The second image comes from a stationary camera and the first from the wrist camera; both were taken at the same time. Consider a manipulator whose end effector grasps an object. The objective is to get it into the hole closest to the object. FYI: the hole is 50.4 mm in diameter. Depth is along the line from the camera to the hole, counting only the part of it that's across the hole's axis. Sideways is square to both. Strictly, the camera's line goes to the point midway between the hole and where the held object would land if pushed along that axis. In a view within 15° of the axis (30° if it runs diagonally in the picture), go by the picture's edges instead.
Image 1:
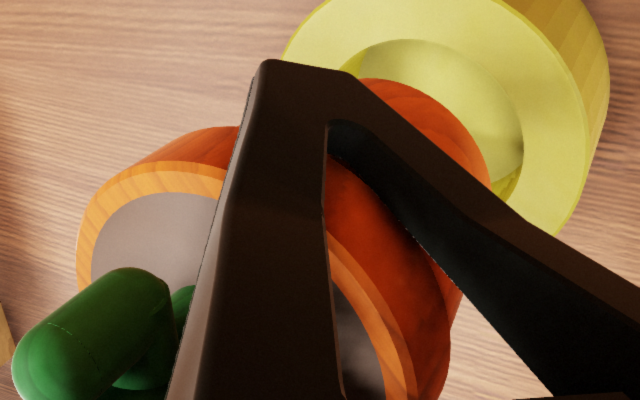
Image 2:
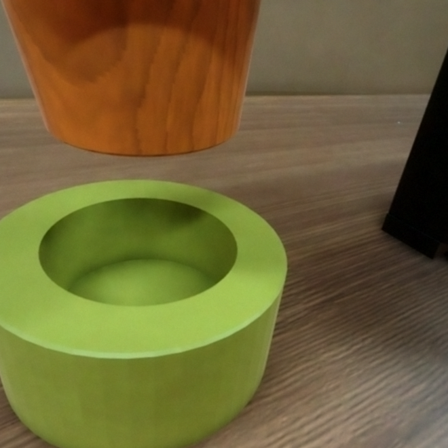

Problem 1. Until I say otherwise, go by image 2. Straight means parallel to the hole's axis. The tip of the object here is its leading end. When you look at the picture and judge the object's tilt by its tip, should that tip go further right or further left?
The tip should go further left.

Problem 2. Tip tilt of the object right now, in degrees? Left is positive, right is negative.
-4°

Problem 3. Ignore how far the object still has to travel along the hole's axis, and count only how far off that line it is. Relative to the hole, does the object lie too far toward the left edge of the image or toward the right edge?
It lies too far toward the right edge.

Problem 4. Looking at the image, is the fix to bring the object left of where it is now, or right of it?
The fix is to bring it left.

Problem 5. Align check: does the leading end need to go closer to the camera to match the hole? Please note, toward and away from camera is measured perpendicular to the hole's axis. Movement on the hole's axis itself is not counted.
yes

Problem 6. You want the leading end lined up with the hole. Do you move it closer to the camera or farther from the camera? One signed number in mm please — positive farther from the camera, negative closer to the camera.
-6.5
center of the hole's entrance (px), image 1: x=416, y=142
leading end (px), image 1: x=385, y=182
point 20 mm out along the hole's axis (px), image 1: x=386, y=181
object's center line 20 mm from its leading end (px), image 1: x=339, y=229
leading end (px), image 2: x=147, y=123
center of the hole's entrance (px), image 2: x=144, y=241
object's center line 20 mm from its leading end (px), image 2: x=140, y=30
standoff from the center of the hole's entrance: 30.0 mm
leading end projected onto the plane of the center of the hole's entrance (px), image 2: x=148, y=228
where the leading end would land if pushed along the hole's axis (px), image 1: x=431, y=123

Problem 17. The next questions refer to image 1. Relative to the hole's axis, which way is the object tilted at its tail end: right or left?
left

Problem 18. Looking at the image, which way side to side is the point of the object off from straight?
Right
